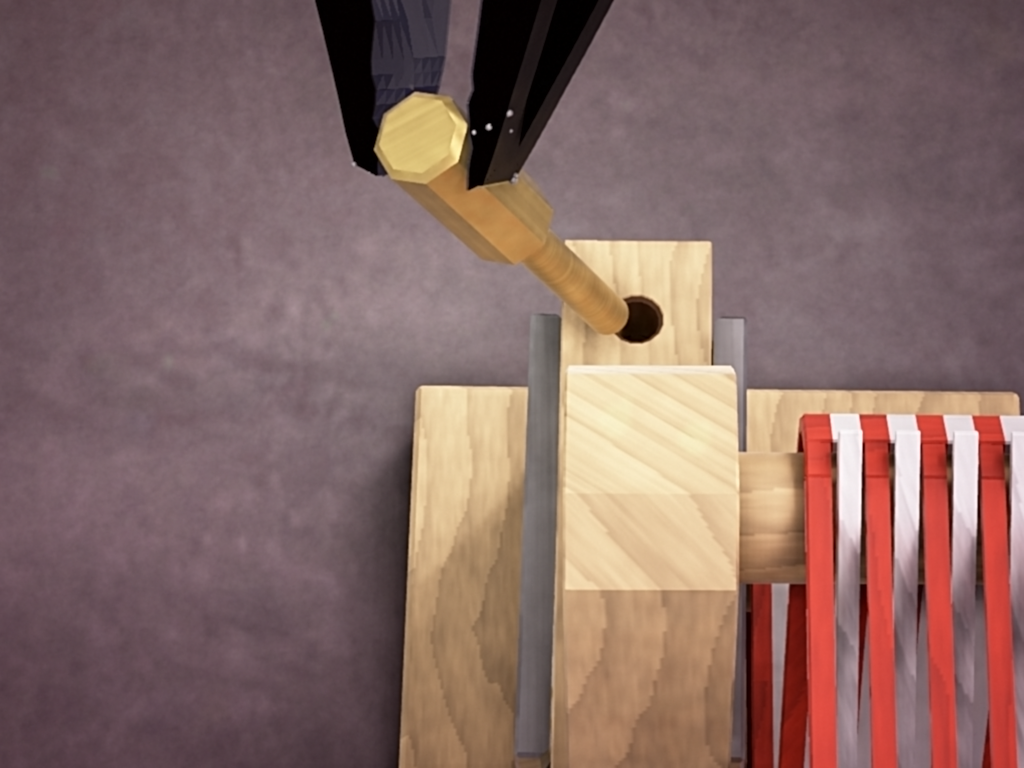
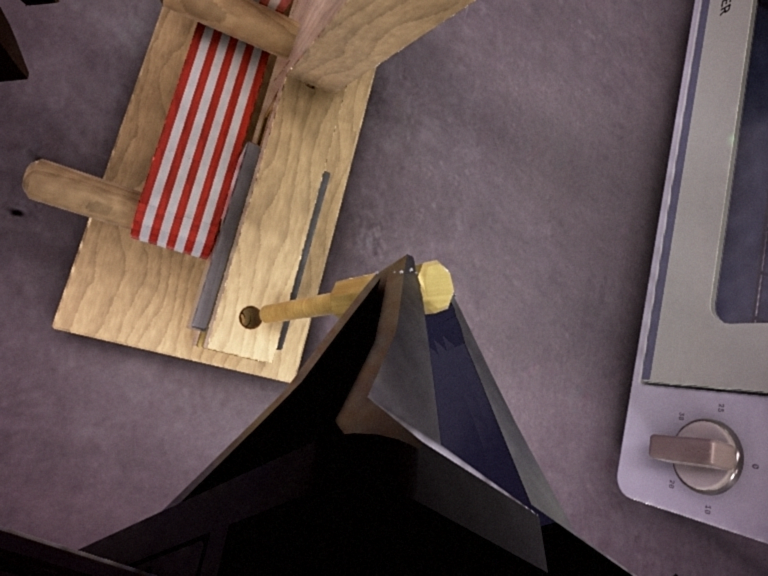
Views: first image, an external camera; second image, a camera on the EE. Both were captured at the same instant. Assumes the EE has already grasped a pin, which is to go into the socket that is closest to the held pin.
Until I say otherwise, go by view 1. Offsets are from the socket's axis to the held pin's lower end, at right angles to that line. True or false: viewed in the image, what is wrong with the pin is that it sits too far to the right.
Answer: False
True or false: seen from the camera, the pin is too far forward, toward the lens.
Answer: True
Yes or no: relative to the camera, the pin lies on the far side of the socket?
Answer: No
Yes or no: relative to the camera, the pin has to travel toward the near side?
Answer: No
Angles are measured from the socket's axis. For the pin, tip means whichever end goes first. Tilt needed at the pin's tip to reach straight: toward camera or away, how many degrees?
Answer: Toward, 8°
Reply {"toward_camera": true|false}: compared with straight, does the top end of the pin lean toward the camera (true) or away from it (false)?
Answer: {"toward_camera": true}
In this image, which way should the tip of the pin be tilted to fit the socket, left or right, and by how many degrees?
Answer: Left, 18 degrees
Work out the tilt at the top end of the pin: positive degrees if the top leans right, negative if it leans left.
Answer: -18°
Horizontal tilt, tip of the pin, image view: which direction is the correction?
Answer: Left
